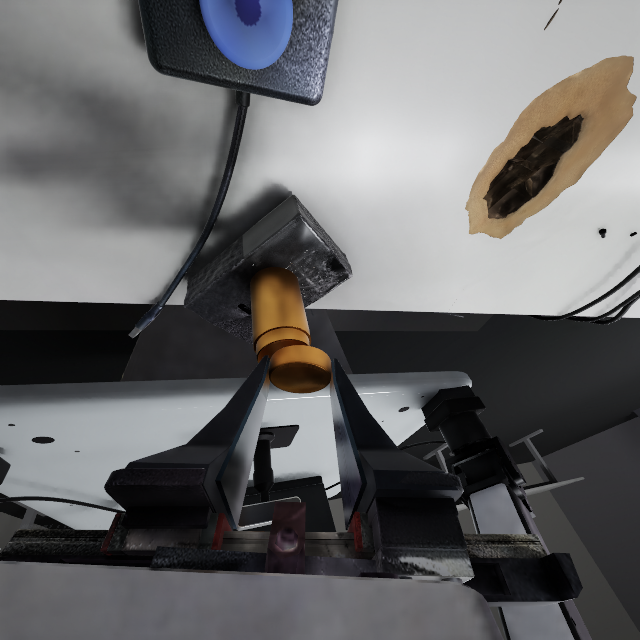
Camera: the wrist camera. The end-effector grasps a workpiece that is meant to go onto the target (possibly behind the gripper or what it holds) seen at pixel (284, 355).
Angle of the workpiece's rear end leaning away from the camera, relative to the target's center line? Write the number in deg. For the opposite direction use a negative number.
-1
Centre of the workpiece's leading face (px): [300, 363]
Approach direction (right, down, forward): [-0.19, -0.74, 0.64]
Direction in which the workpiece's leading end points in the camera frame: [0.00, -0.74, 0.67]
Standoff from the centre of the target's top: 5.8 mm
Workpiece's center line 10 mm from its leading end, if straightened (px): [303, 378]
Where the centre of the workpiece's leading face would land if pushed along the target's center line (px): [299, 354]
